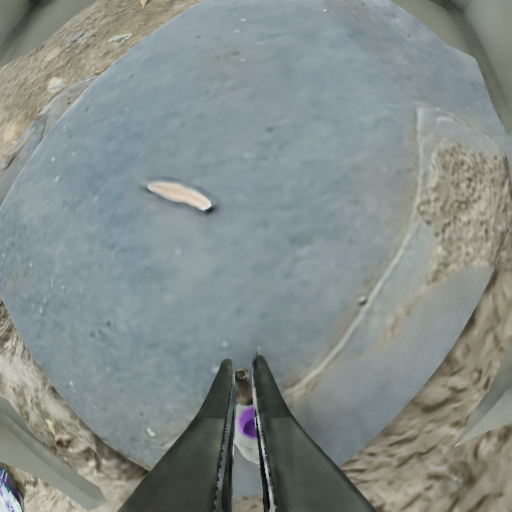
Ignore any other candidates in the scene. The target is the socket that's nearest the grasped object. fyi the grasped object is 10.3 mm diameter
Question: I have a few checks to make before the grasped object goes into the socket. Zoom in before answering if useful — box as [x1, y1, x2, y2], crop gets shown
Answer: [210, 350, 310, 450]
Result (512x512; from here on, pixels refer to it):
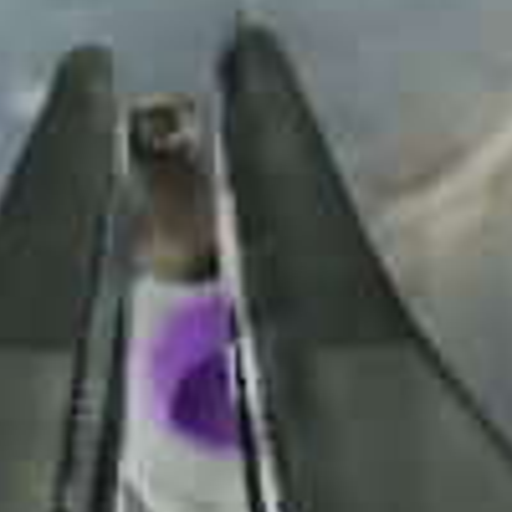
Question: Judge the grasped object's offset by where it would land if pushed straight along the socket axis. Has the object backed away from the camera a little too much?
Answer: Yes
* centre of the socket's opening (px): x=234, y=369
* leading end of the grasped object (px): x=195, y=244
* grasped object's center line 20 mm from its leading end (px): x=163, y=133
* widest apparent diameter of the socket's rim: 170 px
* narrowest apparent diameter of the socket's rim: 147 px
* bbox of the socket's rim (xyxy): [149, 296, 319, 445]
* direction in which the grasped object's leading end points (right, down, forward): [0.10, 0.84, 0.53]
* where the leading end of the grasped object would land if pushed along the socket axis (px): x=211, y=297
